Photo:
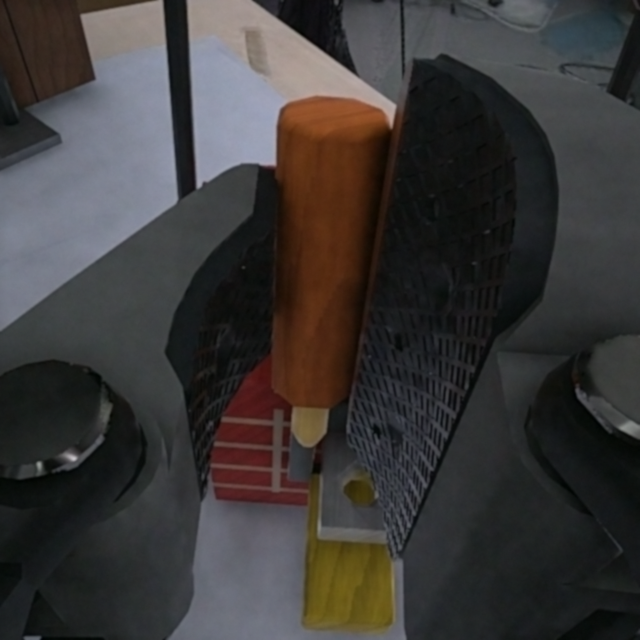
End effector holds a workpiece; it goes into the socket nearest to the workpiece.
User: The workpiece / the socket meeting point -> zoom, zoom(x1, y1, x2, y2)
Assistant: zoom(90, 300, 380, 590)
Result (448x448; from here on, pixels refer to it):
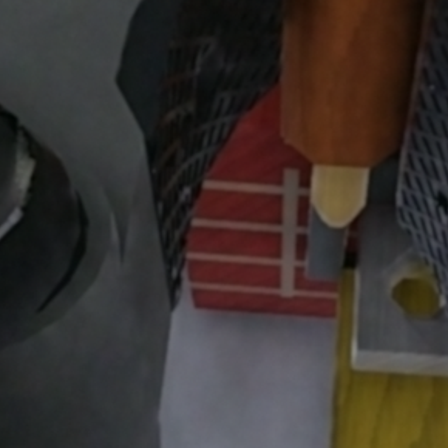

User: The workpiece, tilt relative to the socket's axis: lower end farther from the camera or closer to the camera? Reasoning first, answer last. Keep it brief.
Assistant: If it were straight, the workpiece would be seen about 27° from end-on
It's seen about 39° from end-on
Its top leans 39 - 27 = 12° farther from the camera, so its lower end points closer to the camera
Answer: Closer

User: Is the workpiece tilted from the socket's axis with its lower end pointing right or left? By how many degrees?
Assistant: Right, 3°
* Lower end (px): (336, 216)
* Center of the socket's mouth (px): (419, 285)
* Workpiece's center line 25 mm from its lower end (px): (349, 56)
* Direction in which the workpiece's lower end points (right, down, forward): [-0.07, 0.77, 0.63]
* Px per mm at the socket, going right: 7.8
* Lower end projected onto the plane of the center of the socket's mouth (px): (330, 269)
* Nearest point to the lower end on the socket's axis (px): (436, 234)
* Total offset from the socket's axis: 11.8 mm
